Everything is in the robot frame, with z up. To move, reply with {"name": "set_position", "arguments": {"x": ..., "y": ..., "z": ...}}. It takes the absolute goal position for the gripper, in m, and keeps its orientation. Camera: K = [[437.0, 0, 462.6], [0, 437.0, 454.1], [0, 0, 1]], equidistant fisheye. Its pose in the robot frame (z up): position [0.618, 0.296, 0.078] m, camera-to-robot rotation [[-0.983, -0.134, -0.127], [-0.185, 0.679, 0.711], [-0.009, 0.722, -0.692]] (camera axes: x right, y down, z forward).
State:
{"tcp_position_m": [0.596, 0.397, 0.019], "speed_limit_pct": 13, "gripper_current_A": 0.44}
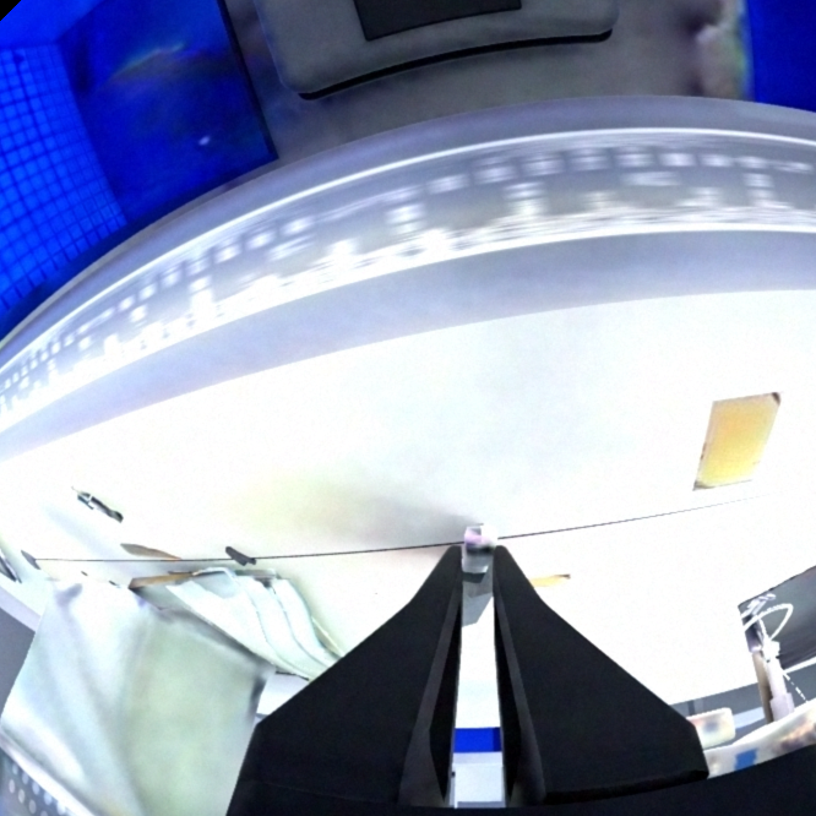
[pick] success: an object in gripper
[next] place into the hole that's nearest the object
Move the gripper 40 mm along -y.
{"name": "set_position", "arguments": {"x": 0.596, "y": 0.357, "z": 0.019}}
